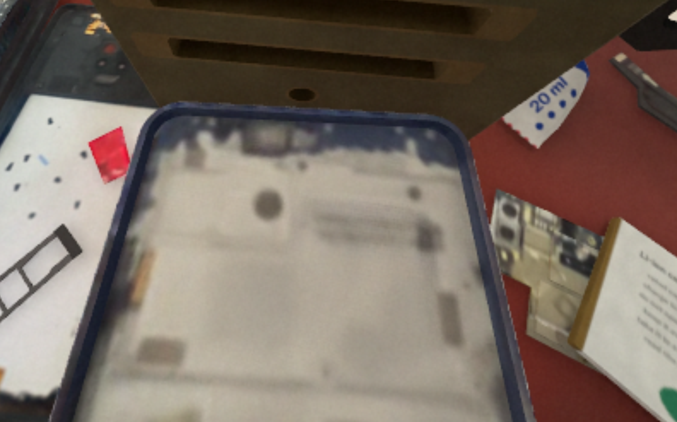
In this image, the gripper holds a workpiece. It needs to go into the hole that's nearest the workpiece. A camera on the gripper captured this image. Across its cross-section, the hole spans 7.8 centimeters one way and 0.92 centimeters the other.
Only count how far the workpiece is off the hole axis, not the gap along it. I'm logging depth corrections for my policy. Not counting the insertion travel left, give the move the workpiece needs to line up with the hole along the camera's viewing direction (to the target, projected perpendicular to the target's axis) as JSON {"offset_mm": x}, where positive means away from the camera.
{"offset_mm": 2.3}
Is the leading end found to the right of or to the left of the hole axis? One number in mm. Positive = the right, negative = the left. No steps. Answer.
0.1
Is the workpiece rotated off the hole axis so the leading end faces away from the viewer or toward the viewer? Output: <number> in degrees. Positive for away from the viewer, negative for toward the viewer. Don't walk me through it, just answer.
1
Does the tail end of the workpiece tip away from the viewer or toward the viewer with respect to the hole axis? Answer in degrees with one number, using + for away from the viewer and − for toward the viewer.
-1
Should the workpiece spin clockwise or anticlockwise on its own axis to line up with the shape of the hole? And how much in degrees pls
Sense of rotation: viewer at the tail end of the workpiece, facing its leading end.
Clockwise, 3 deg
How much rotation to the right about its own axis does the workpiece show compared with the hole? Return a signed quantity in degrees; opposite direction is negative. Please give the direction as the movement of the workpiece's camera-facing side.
-3
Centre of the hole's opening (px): x=308, y=59
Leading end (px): x=305, y=112
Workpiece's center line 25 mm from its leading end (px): x=301, y=217
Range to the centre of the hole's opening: 9.6 cm
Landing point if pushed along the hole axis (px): x=308, y=54
